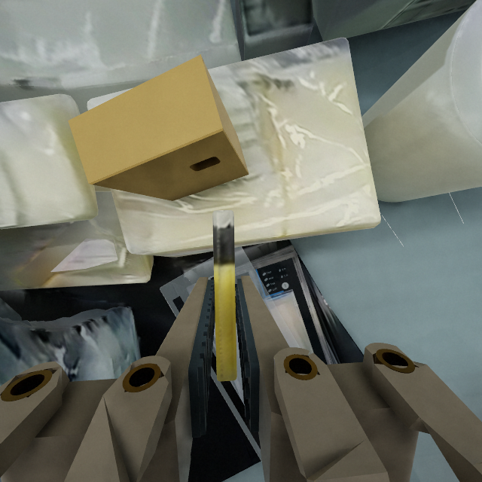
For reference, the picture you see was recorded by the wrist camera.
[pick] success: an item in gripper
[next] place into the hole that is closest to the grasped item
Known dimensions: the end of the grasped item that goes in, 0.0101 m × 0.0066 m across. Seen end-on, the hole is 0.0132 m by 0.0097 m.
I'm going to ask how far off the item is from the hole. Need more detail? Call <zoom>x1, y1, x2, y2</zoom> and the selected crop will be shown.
<zoom>140, 130, 330, 320</zoom>
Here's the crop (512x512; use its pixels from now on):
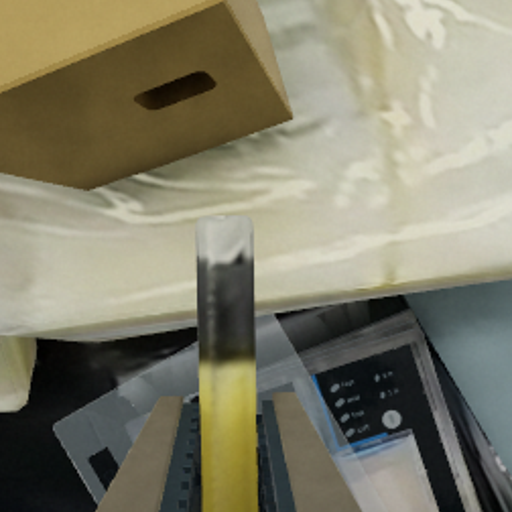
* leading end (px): (224, 216)
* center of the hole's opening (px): (176, 91)
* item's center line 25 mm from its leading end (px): (227, 357)
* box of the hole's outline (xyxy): [128, 68, 220, 112]
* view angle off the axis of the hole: 70 degrees
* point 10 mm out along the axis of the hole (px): (193, 149)
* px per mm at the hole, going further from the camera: 2.2
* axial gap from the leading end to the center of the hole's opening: 21.8 mm
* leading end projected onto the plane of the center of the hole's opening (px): (187, 95)
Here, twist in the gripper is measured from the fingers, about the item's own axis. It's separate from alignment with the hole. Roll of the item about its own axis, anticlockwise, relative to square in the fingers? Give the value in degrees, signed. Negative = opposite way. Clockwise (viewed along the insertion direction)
1
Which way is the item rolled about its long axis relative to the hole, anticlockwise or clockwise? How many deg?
14 degrees clockwise
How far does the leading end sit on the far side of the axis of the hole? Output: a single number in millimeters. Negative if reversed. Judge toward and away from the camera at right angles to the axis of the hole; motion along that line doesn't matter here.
2.9
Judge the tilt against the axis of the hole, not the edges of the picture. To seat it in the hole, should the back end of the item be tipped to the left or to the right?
right
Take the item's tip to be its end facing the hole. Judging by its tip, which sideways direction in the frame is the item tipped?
Right
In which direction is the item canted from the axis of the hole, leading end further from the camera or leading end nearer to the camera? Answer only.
nearer
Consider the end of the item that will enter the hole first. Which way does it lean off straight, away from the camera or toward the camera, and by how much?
Toward the camera, 3°
